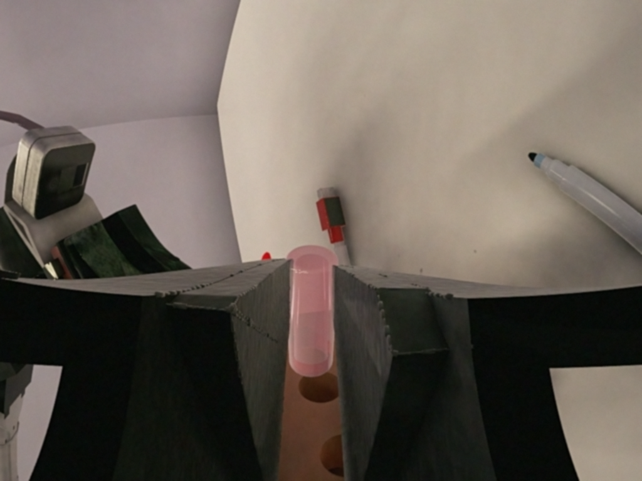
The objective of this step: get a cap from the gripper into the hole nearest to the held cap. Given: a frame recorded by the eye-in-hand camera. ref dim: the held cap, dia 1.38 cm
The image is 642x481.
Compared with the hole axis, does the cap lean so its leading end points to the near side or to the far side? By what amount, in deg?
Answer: 7° to the far side
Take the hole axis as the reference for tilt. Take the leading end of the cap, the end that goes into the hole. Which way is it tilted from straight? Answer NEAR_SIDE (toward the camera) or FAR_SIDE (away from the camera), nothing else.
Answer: FAR_SIDE
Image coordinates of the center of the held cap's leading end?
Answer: [310, 360]
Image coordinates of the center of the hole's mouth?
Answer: [320, 386]
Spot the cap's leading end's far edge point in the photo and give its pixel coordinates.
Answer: [311, 344]
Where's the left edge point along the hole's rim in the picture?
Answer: [298, 385]
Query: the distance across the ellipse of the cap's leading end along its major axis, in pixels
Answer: 43
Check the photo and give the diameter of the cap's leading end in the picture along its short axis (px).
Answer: 33
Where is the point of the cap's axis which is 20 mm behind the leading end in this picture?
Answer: [311, 314]
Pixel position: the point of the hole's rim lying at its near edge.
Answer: [320, 403]
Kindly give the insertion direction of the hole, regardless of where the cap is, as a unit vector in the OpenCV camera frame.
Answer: [-0.03, 0.93, 0.36]
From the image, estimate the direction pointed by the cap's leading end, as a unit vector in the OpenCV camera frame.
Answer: [-0.03, 0.88, 0.48]
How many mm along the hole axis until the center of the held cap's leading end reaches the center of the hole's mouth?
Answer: 12.9 mm
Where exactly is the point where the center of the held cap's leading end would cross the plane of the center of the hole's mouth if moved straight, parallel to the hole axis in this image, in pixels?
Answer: [310, 386]
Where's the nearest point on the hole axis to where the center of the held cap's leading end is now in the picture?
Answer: [321, 359]
